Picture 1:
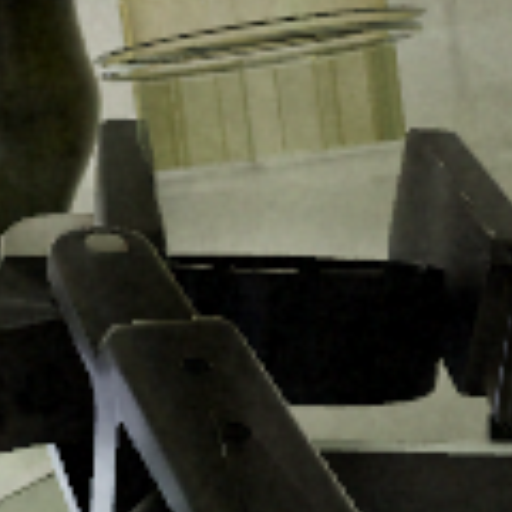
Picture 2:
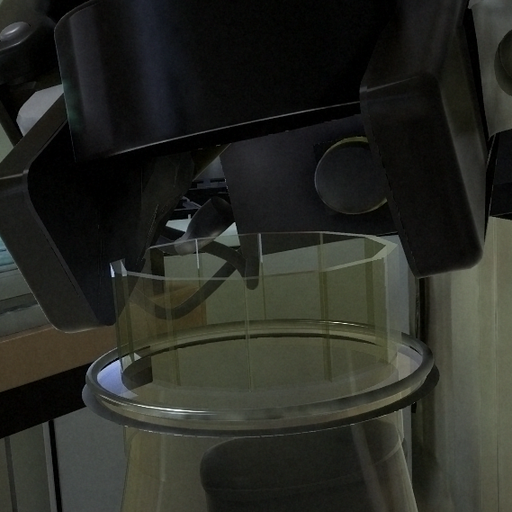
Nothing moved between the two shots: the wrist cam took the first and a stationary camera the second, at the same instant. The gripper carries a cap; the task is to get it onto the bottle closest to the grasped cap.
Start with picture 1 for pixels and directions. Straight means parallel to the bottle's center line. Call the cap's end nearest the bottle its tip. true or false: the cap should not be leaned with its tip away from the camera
true
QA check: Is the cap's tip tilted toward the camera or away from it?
The tip is tilted 3° away from the camera.
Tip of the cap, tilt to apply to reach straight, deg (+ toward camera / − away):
3°
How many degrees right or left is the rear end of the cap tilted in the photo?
9° left.
